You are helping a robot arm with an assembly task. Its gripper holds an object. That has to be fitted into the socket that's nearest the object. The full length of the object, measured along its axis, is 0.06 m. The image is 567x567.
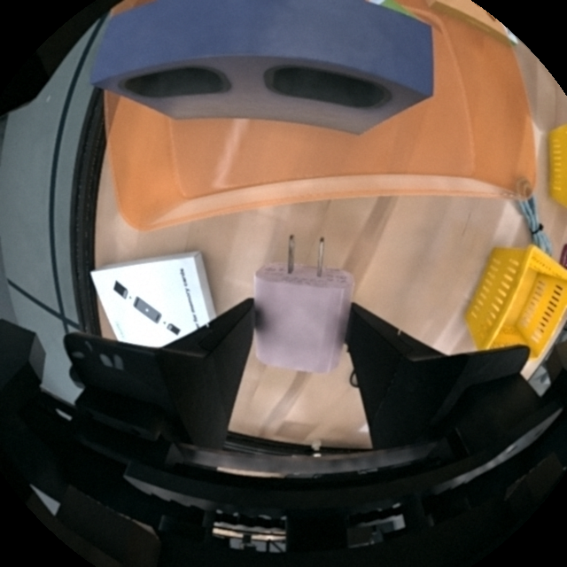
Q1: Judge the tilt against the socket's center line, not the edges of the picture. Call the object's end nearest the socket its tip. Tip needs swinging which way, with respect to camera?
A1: Toward the camera.

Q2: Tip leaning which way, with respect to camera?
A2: Away from the camera.

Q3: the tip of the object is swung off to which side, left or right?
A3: left

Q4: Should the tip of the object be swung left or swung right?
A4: It should be swung right.

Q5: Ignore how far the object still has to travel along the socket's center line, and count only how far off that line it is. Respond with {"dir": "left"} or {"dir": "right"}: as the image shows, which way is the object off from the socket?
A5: {"dir": "right"}
